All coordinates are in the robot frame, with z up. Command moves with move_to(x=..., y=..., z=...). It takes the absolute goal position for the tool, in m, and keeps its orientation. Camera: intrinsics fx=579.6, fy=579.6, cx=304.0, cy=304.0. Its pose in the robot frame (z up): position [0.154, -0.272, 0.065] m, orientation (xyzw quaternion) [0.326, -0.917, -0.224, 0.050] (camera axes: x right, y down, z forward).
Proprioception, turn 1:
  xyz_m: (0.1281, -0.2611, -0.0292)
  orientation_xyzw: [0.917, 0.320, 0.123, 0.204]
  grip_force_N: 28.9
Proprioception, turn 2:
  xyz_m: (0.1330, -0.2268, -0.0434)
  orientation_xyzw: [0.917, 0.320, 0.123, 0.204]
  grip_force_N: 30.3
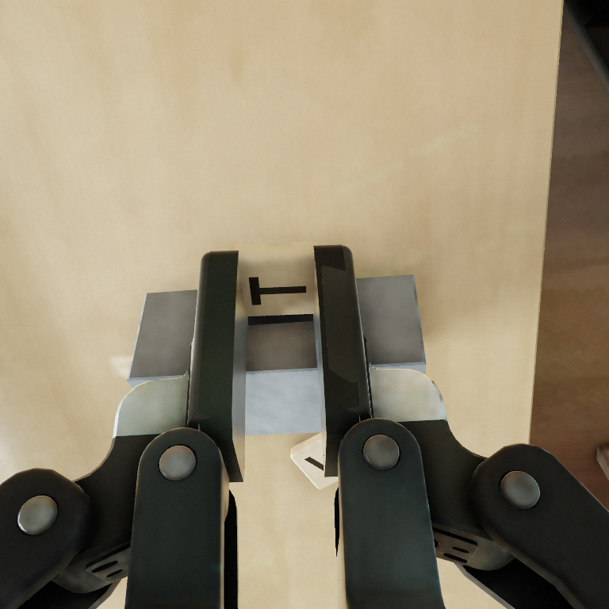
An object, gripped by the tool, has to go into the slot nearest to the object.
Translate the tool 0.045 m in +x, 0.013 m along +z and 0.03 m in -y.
move_to(x=0.1780, y=-0.2568, z=-0.0304)

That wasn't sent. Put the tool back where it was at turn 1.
move_to(x=0.1281, y=-0.2611, z=-0.0292)

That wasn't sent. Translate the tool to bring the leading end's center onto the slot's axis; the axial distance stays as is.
move_to(x=0.1353, y=-0.2275, z=-0.0475)
